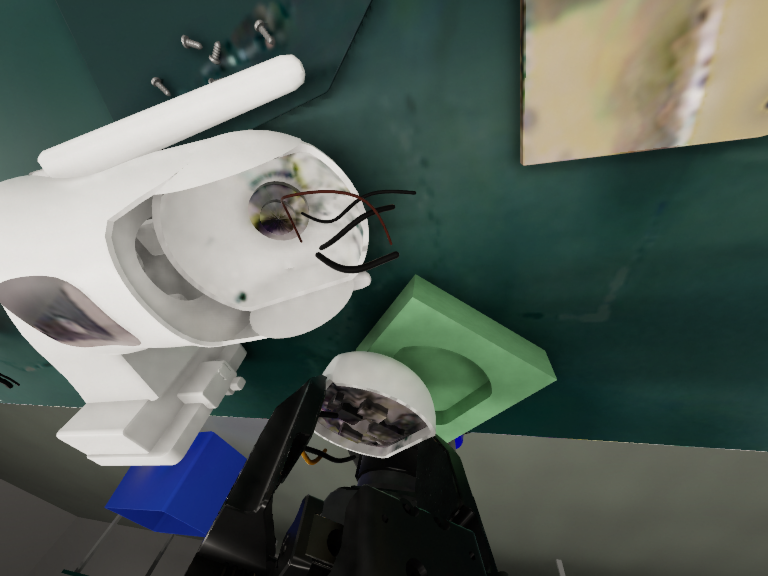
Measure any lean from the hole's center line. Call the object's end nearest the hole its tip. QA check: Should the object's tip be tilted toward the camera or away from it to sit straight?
The tip should be tilted 4° away from the camera.
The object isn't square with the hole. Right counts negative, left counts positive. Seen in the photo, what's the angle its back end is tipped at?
3°
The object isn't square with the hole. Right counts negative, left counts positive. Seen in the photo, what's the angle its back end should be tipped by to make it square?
-3°
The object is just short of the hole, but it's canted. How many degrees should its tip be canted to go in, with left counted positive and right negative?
+3°
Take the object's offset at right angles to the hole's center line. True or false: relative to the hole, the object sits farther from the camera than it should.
False
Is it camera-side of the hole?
Yes.
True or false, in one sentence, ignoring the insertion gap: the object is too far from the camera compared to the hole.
False, it is not too far from the camera.
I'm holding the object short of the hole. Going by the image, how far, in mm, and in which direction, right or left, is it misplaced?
33.6 mm, left
